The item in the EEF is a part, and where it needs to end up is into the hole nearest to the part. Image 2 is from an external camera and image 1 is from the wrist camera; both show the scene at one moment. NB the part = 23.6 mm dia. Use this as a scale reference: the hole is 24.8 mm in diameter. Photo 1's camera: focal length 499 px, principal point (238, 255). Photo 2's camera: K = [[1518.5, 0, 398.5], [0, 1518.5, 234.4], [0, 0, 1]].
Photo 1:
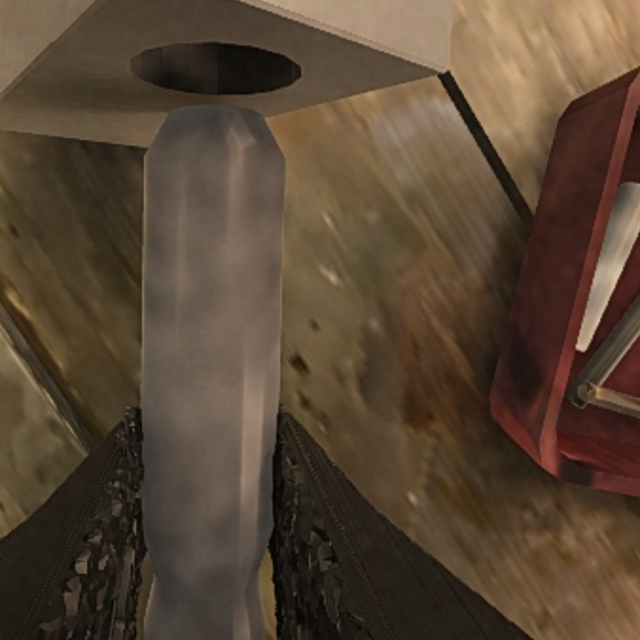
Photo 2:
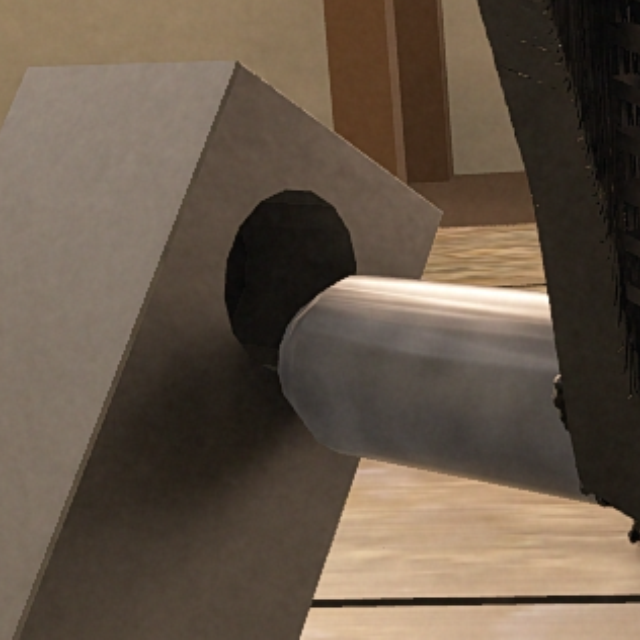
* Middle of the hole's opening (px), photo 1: (216, 73)
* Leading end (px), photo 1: (216, 110)
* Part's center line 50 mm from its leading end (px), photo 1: (210, 401)
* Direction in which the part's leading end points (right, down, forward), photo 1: [0.02, -1.00, -0.06]
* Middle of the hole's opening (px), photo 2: (293, 280)
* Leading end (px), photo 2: (315, 357)
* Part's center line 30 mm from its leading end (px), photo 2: (487, 382)
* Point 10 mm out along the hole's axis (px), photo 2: (345, 286)
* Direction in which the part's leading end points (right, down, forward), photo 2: [-0.75, -0.05, 0.66]
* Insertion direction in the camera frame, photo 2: [-0.74, -0.05, 0.67]
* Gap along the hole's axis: 3.0 mm
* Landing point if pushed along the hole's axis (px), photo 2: (299, 355)
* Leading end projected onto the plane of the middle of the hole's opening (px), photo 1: (217, 92)
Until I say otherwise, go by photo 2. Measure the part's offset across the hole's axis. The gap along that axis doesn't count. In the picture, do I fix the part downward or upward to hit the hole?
Fix it upward in the picture.
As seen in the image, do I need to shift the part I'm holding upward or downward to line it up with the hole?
upward
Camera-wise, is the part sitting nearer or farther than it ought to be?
farther
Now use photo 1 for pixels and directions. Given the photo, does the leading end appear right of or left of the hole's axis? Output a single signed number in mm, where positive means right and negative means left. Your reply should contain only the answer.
0.2
